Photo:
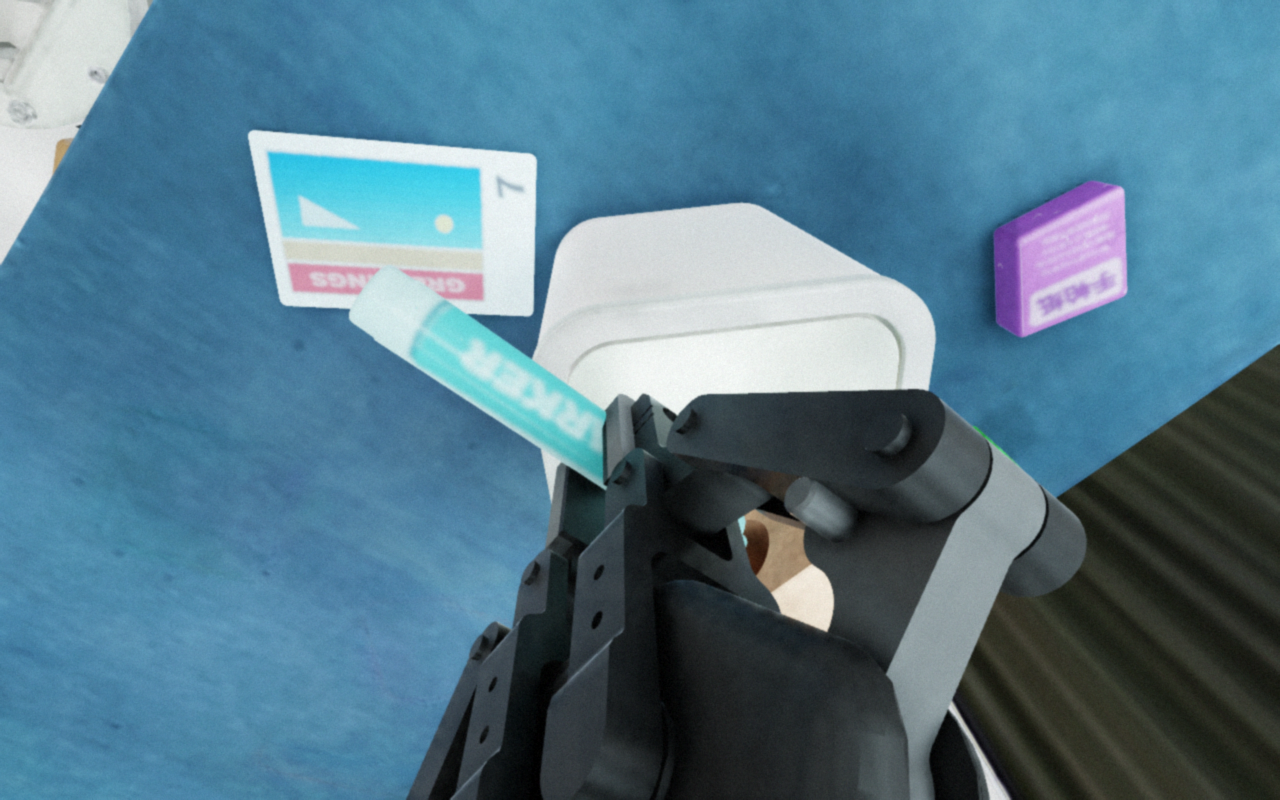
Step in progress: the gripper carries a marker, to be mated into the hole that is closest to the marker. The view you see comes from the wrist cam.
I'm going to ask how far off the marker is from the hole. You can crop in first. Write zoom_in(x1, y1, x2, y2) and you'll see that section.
zoom_in(680, 500, 840, 660)
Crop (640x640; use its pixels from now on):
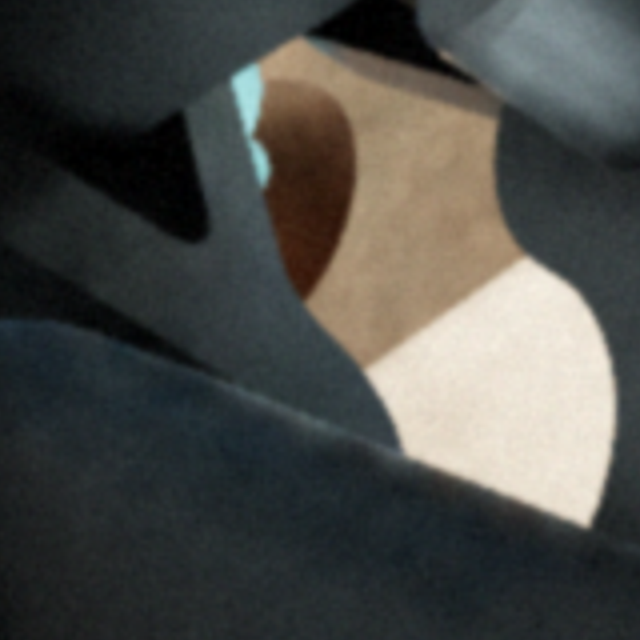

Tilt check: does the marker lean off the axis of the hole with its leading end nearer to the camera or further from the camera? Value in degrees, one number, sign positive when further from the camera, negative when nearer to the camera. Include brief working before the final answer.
Leading end at [261, 181]
10 mm back along its center line: [155, 109]
If it were straight, that would be at [159, 115]
The difference has a component of 7.3 px further from the camera
At about 8.25 px/mm, that's 7.3 / 8.25 = 0.9 mm
Its tail end leans asin(0.9 / 10) = 5° that way, so its leading end points nearer to the camera
So: -5

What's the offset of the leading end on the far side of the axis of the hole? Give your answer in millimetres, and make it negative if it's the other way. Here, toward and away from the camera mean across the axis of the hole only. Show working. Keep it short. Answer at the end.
Leading end at [261, 181], hole at [238, 218]
Gap along the axis ≈ 1.3 mm
Pushed straight in, it lands at [274, 189]
Its miss has a component of 15.9 px nearer to the camera
Scale that way ≈ 8.76 px/mm
Offset = 15.9 / 8.76 = 1.8 mm
So: -1.8

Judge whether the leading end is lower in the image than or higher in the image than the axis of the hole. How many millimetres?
Higher, 3.1 mm
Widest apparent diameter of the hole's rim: 313 px
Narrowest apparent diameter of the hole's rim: 190 px
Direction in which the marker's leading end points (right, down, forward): [0.78, 0.56, 0.28]
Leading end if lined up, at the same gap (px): [225, 210]
